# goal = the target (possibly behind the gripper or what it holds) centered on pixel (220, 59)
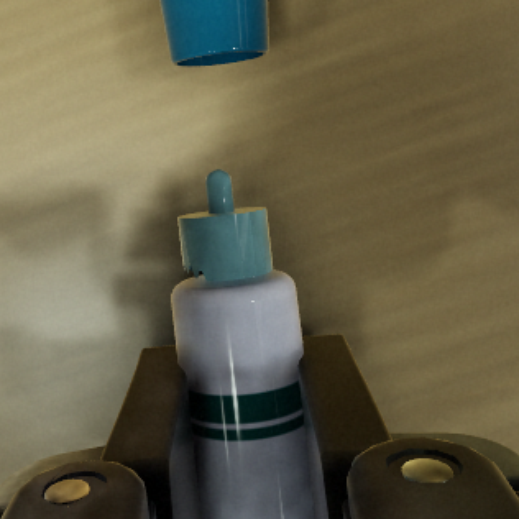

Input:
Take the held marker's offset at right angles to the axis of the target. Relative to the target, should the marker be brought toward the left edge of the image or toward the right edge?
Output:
It should be brought toward the right edge.
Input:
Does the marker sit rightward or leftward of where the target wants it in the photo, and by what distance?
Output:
Leftward, 2.0 mm
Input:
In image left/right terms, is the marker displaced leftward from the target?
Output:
Yes
